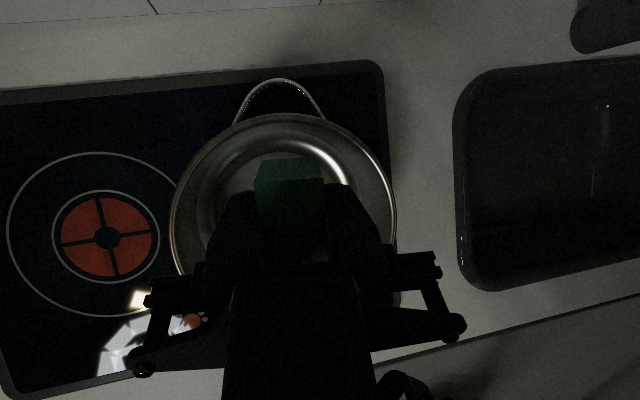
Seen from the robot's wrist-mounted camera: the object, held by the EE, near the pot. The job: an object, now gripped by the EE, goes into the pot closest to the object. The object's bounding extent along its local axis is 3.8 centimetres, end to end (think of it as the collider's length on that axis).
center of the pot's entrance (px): [291, 230]
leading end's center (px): [292, 193]
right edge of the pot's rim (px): [392, 225]
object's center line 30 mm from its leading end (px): [292, 216]
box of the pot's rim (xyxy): [174, 119, 391, 330]
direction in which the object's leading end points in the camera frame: [-0.09, -0.34, 0.94]
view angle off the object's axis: 18°
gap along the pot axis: 6.2 mm
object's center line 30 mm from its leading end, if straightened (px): [300, 204]
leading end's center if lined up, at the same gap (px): [292, 234]
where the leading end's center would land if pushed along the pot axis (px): [290, 191]

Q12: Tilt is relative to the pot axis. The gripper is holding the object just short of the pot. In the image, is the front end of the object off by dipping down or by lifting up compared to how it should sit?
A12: up

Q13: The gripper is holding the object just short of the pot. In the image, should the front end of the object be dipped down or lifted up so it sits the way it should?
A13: down

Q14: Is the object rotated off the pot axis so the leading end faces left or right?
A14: right

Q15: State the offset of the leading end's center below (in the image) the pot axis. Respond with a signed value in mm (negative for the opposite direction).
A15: -20.9
